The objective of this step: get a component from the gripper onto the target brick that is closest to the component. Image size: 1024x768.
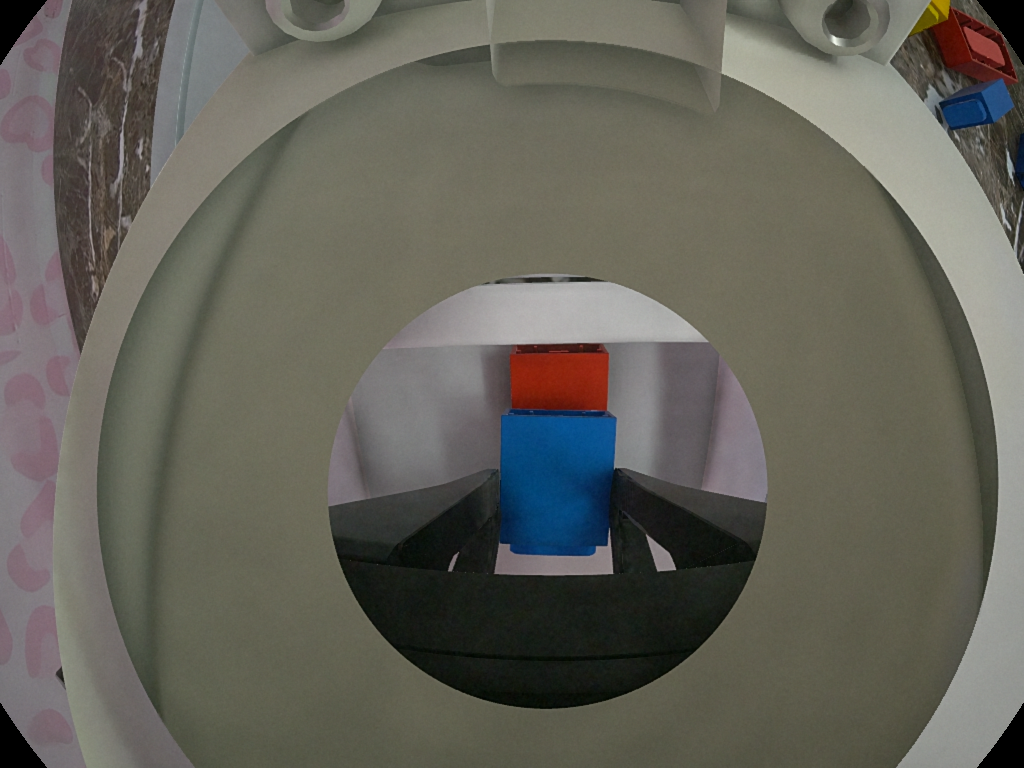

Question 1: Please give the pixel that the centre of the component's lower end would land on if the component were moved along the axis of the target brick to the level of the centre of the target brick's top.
(555, 451)
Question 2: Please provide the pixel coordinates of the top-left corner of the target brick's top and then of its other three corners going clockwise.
(509, 353), (610, 352), (605, 461), (513, 462)
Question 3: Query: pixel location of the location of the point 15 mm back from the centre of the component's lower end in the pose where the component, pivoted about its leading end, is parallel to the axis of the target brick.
(556, 495)
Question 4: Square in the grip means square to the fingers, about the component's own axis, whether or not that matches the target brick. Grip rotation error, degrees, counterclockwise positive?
-2°
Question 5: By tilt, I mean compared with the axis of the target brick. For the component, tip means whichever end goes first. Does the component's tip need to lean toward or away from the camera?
It needs to lean toward the camera.
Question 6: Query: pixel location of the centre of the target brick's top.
(559, 410)
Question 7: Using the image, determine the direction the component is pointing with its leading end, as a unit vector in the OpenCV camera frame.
[0.08, -0.05, 1.00]
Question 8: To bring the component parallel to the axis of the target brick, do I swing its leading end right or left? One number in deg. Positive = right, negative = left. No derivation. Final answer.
1
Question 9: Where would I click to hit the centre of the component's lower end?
(555, 469)
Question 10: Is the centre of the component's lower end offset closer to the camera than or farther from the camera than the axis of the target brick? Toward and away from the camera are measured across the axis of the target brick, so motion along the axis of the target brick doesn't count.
farther
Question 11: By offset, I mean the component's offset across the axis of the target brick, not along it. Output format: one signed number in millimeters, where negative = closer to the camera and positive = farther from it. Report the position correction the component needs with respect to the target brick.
-15.0
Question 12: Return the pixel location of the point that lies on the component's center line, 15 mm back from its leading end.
(556, 483)
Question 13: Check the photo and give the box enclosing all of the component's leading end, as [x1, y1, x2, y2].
[504, 408, 608, 526]
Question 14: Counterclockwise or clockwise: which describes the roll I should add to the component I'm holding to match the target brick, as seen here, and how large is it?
Counterclockwise, 2°.
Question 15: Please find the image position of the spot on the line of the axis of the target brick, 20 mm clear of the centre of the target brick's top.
(561, 435)
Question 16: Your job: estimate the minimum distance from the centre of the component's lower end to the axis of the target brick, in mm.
15.1 mm
